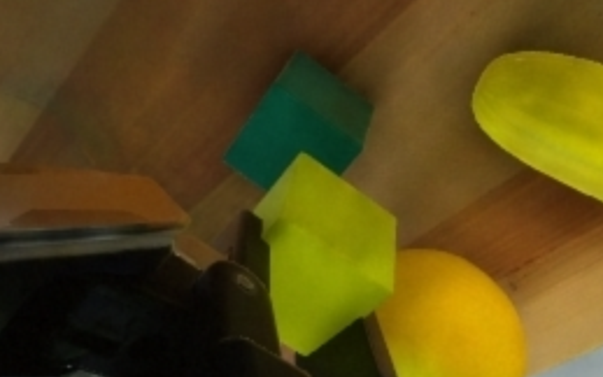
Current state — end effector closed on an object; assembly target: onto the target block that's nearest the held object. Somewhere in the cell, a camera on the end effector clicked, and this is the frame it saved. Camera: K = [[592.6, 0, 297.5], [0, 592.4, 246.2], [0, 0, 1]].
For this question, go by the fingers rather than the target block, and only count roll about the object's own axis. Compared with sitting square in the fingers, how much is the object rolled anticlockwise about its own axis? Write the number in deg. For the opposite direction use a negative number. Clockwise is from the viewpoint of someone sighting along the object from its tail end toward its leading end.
+5
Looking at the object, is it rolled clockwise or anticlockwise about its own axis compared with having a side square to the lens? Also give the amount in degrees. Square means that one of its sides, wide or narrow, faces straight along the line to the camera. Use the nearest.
Clockwise, 25°
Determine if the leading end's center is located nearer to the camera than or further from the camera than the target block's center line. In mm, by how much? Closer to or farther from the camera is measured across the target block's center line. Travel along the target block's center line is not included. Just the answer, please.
Further, 4.0 mm
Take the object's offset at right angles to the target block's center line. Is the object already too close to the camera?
No
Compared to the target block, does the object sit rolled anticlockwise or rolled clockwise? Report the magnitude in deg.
Clockwise, 1°
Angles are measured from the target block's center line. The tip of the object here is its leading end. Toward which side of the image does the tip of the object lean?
Left
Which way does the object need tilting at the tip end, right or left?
Right
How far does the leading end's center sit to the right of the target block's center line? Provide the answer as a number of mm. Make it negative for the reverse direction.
+13.4
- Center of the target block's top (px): [289, 155]
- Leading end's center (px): [316, 222]
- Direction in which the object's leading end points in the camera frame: [0.15, -0.58, 0.80]
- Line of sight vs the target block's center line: 30°
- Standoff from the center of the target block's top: 18.2 mm
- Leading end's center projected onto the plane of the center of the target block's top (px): [329, 186]
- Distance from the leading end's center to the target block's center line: 14.0 mm
